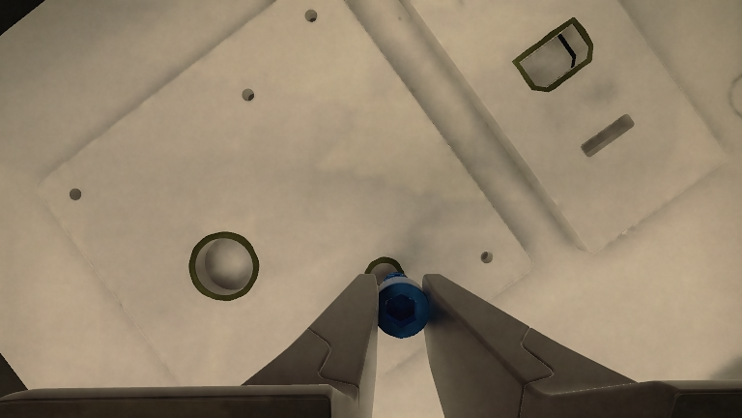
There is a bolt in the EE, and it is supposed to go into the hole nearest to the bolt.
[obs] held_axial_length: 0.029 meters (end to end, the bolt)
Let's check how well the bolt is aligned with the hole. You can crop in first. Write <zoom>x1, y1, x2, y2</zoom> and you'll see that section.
<zoom>330, 220, 430, 320</zoom>
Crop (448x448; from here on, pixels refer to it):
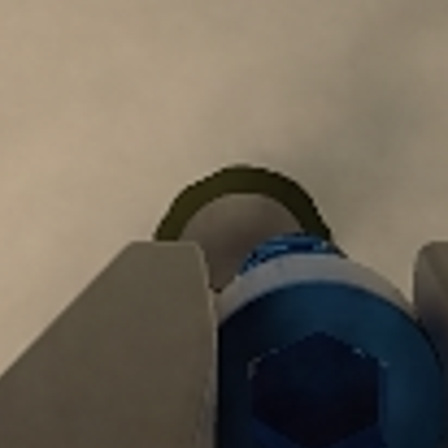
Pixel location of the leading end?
(297, 295)
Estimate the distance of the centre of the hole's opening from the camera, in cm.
13.6 cm
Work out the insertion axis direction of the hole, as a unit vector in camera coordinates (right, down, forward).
[0.02, -0.04, 1.00]
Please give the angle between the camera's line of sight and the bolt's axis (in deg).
11.6°
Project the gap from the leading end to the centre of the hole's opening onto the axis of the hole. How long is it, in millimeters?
Hard to tell when looking along the axis: about 0 to 10 mm. A side view would help.
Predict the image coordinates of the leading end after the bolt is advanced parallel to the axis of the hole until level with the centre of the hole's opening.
(293, 272)
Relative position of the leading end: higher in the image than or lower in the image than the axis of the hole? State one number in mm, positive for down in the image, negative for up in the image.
1.0
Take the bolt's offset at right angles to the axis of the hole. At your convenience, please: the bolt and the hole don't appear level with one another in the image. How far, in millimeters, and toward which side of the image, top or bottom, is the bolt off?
Toward the bottom, 1.0 mm
